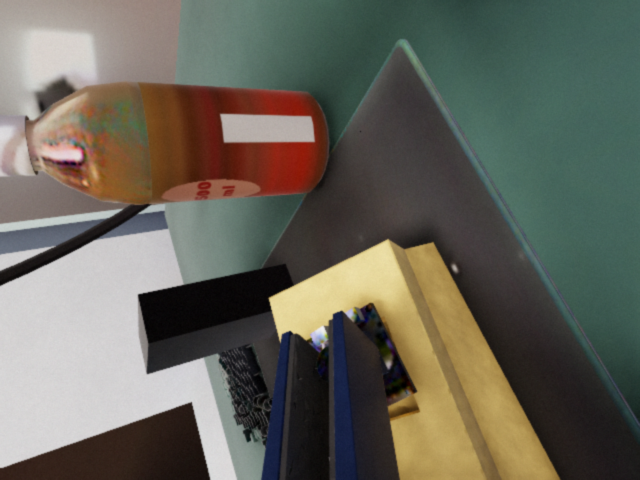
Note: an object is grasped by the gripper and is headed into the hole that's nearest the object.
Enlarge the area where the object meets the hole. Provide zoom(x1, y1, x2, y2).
zoom(220, 200, 500, 480)
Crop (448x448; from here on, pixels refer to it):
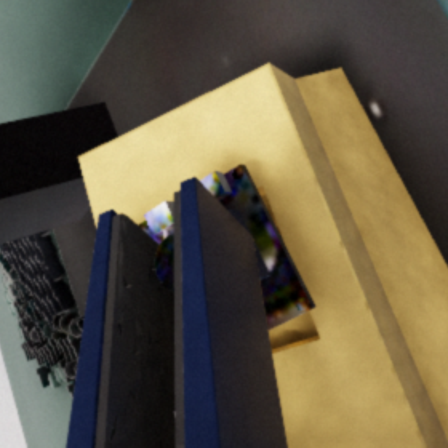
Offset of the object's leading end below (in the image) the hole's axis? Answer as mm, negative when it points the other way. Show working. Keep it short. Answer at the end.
Leading end at [216, 265], hole at [223, 282]
Gap along the axis ≈ 4.1 mm
Pushed straight in, it lands at [223, 265]
Its miss has a component of 17.0 px toward the top of the picture
Scale that way ≈ 4.05 px/mm
Offset = 17.0 / 4.05 = 4.2 mm
=> -4.2
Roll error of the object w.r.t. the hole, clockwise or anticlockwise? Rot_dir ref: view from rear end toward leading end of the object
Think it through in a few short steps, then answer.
Across its leading end, its midline runs from [187, 199] to [249, 339]
Matched to the hole, that would run from [194, 195] to [241, 343]
So it's rolled about 7° anticlockwise
=> Anticlockwise
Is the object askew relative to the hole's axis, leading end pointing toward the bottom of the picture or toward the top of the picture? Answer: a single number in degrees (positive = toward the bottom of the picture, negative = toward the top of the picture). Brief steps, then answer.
Leading end at [216, 265]
20 mm back along its center line: [181, 269]
If it were straight, that would be at [181, 270]
The difference has a component of 1.6 px toward the top of the picture
At about 4.57 px/mm, that's 1.6 / 4.57 = 0.4 mm
Its rear end leans asin(0.4 / 20) = 1° that way, so its leading end points toward the bottom of the picture
=> +1
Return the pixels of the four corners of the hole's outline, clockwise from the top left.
[142, 234], [262, 184], [320, 339], [184, 380]
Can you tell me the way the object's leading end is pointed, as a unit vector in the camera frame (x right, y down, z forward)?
[0.48, 0.23, 0.85]
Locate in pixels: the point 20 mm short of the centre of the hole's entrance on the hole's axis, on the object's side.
[189, 288]
